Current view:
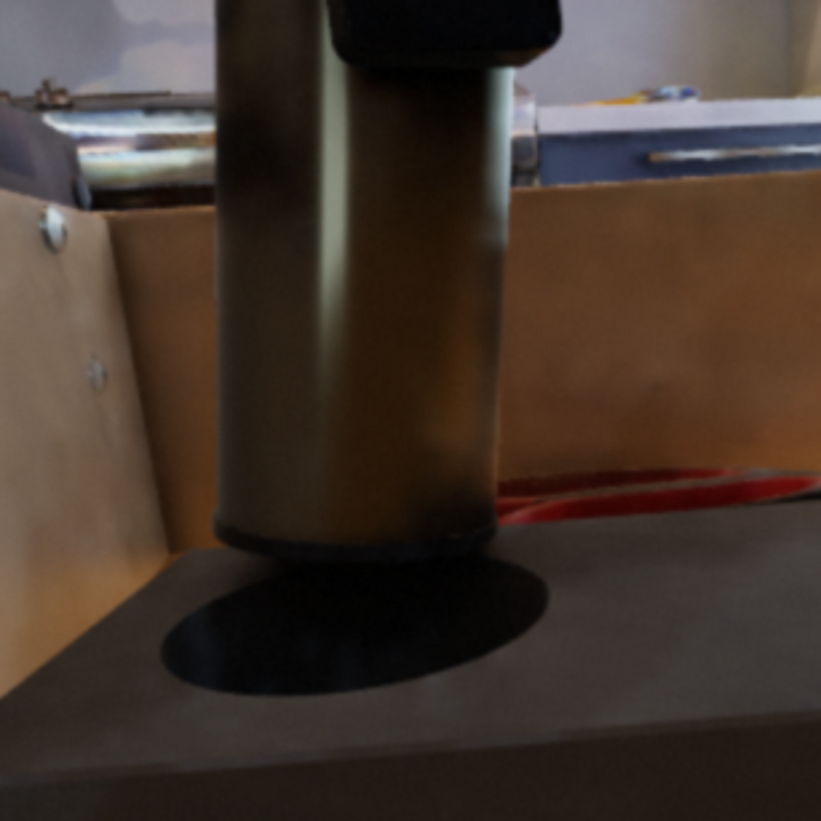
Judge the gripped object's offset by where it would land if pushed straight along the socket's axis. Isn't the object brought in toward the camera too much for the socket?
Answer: No
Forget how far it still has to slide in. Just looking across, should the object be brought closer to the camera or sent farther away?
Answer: closer
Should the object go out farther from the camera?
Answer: No
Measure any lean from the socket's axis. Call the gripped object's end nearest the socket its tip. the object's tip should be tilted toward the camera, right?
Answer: no
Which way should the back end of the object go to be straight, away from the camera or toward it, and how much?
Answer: Toward the camera, 2 degrees.
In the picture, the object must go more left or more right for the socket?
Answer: More left
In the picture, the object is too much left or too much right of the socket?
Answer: Too much right
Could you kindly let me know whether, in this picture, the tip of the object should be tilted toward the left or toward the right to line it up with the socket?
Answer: The tip should be tilted toward the right.
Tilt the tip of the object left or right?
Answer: Right
